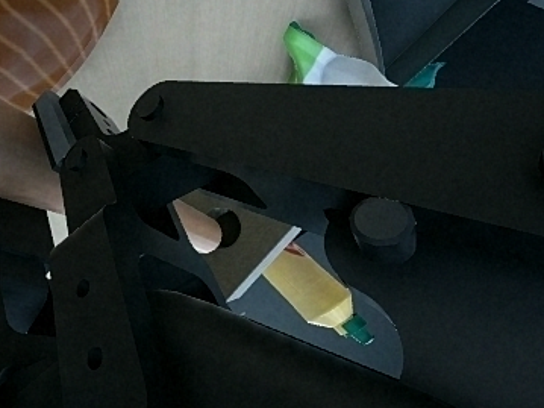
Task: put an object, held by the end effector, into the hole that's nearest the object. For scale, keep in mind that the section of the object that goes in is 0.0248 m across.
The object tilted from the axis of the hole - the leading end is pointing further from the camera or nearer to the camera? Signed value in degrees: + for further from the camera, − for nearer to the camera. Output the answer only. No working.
-1

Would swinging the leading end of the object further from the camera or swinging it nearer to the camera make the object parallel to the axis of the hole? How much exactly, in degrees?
further, 1°

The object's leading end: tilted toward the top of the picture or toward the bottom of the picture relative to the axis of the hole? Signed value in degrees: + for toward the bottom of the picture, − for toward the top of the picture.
5

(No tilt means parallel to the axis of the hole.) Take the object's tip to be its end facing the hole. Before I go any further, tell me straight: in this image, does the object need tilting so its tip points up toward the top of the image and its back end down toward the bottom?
Yes

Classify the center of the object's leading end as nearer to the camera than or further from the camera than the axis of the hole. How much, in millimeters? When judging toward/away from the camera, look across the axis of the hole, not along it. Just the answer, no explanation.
further, 1.7 mm

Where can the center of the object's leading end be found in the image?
[204, 235]

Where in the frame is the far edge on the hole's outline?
[201, 224]

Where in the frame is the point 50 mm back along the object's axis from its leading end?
[171, 221]

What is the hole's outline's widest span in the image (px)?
41 px

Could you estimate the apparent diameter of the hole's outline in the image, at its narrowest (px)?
39 px

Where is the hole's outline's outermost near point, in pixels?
[240, 231]

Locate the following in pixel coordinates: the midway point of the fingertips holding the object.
[38, 158]
